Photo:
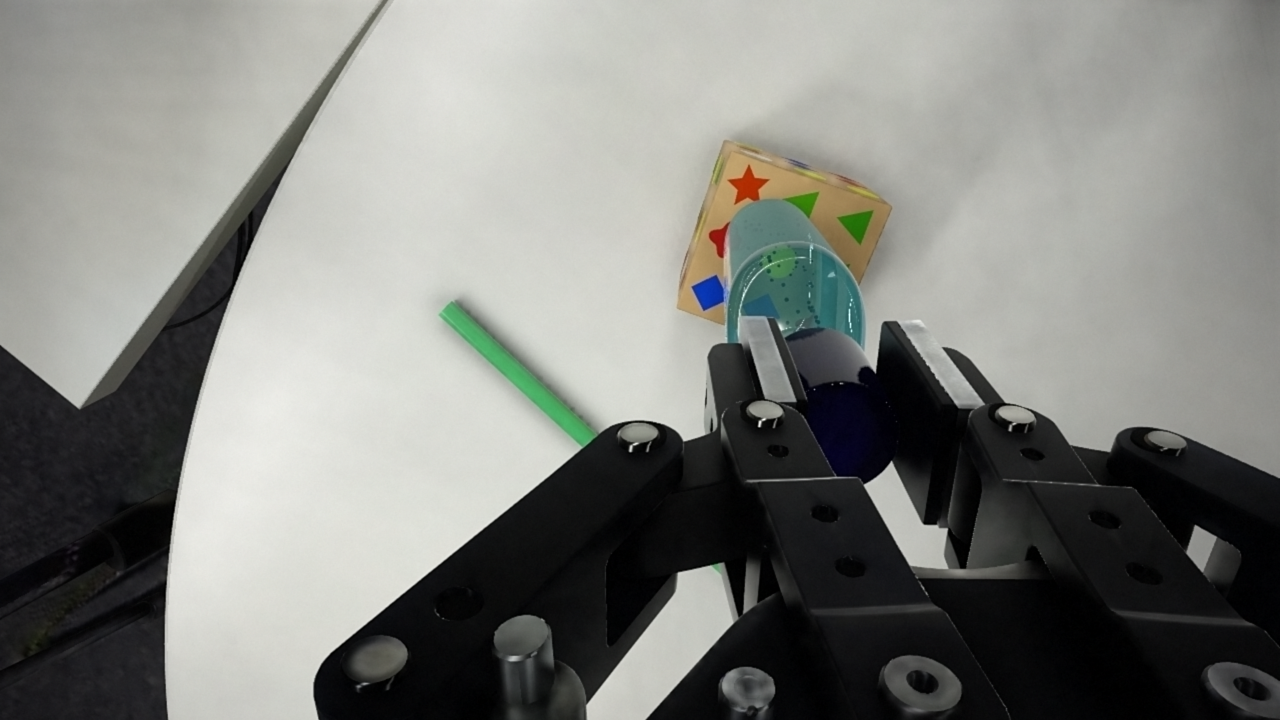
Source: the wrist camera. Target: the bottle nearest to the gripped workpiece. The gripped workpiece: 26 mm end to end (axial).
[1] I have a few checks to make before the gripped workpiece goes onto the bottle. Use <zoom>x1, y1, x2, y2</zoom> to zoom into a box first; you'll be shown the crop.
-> <zoom>730, 280, 960, 510</zoom>
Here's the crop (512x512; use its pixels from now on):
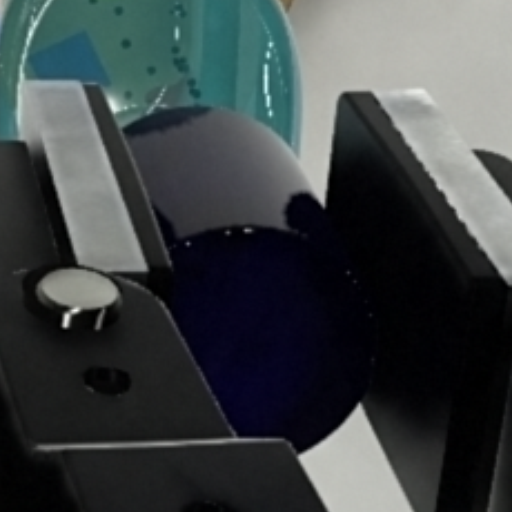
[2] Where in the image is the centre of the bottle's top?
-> [156, 187]
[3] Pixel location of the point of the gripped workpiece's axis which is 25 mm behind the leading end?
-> [234, 348]
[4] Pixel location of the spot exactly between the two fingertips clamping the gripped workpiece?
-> [199, 202]
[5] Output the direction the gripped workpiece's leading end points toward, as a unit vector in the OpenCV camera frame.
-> [0.04, -0.42, 0.91]
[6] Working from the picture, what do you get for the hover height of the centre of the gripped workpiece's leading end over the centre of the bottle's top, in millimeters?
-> 9.4 mm
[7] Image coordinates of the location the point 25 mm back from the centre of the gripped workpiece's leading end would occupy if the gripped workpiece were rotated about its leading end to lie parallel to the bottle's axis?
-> [221, 318]
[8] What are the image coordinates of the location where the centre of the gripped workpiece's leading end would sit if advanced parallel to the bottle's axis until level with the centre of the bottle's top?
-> [177, 182]
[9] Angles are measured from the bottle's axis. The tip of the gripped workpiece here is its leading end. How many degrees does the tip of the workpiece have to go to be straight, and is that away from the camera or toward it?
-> 7°, away from the camera
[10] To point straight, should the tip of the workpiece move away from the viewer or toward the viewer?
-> away
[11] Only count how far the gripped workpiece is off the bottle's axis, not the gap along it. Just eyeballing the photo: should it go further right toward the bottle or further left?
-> It should go further left.
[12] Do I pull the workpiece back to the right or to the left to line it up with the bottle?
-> left
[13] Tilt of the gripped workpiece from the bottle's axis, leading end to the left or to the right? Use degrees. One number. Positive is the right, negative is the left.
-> -1
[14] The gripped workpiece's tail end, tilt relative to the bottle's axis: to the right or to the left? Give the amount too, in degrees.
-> right, 1°
